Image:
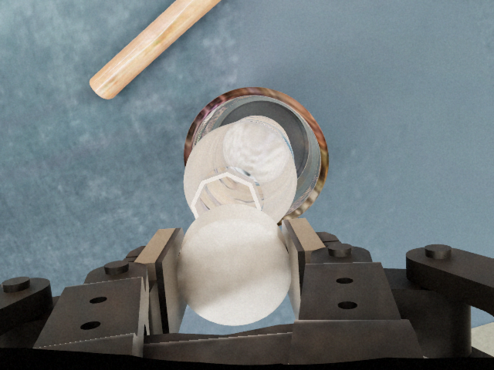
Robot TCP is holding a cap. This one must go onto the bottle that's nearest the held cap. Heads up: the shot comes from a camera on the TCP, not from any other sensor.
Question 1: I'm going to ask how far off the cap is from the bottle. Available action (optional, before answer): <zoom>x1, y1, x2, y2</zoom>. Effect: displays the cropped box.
<zoom>140, 120, 340, 320</zoom>
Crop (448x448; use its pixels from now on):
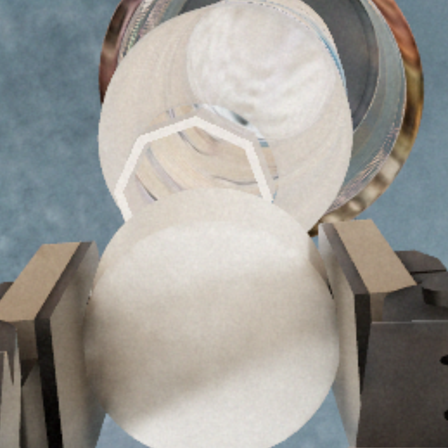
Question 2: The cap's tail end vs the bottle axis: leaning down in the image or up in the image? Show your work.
Leading end at (211, 301)
10 mm back along its center line: (211, 333)
If it were straight, that would be at (203, 326)
The difference has a component of 7.6 px down in the image
At about 8.05 px/mm, that's 7.6 / 8.05 = 0.9 mm
Its tail end leans asin(0.9 / 10) = 5° that way, so its leading end points up in the image
So: Down
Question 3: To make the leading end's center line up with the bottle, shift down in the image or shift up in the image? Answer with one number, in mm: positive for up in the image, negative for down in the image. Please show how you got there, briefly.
Leading end at (211, 301), bottle at (192, 195)
Gap along the axis ≈ 33.0 mm
Pushed straight on, it lands at (231, 238)
Its miss has a component of 42.7 px down in the image
Scale that way ≈ 6.19 px/mm
Offset = 42.7 / 6.19 = 6.9 mm
So: 6.9
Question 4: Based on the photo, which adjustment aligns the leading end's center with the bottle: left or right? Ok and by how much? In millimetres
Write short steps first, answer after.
Leading end at (211, 301), bottle at (192, 195)
Gap along the axis ≈ 33.0 mm
Pushed straight on, it lands at (231, 238)
Its miss has a component of 38.5 px right
Scale that way ≈ 6.31 px/mm
Offset = 38.5 / 6.31 = 6.1 mm
So: Left, 6.1 mm
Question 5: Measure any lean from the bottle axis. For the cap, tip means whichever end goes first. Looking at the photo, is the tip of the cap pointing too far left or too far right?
It's pointing too far left.
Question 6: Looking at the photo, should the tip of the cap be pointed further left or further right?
It should be pointed further right.
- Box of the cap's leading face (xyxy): [92, 187, 329, 408]
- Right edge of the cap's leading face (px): (330, 299)
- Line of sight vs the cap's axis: 23°
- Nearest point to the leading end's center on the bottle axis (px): (164, 248)
